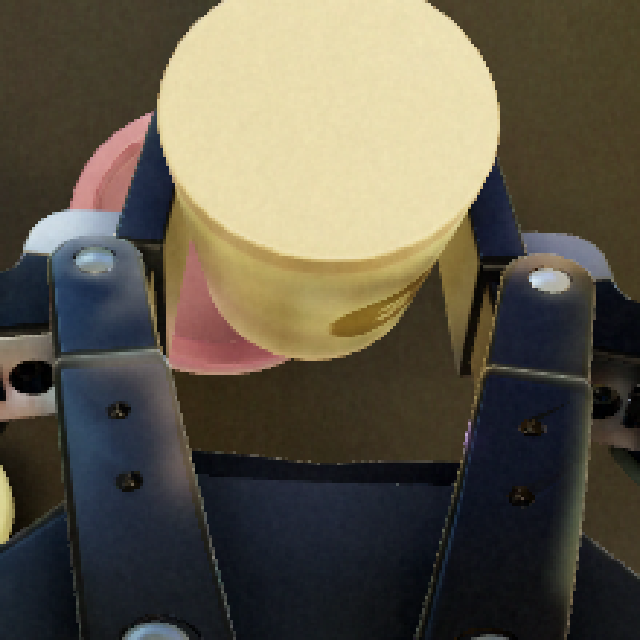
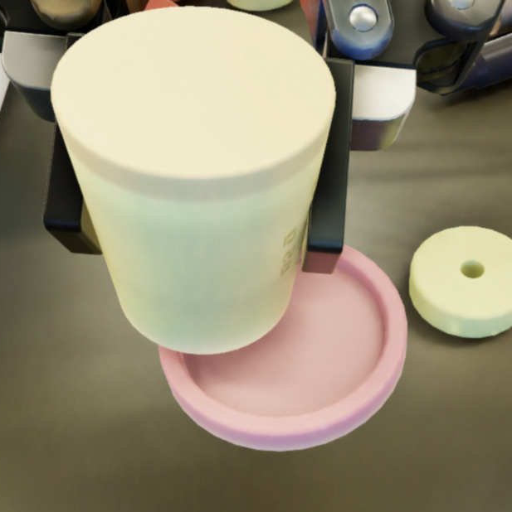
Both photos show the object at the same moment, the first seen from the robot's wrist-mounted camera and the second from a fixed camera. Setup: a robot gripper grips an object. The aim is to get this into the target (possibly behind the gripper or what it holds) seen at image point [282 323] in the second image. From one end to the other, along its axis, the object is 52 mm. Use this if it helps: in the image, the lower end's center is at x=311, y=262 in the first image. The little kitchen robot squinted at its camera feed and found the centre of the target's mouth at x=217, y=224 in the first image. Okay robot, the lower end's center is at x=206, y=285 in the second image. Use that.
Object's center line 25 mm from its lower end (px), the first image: x=319, y=197
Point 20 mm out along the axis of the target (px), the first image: x=230, y=173
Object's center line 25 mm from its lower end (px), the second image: x=202, y=202
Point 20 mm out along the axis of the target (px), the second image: x=273, y=262
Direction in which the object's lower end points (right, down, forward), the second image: [-0.08, 0.60, 0.79]
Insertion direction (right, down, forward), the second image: [0.05, 0.60, 0.80]
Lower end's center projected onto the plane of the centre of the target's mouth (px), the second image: x=209, y=297
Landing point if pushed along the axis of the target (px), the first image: x=306, y=271
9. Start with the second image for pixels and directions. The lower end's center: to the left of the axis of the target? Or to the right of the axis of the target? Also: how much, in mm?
14.5 mm left
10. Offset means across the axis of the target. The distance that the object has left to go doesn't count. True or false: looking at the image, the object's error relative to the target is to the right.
False
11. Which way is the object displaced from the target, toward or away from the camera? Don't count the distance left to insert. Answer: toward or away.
away
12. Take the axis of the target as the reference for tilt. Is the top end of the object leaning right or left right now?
Right
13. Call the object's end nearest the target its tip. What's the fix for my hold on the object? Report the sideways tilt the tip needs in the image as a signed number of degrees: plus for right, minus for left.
8°
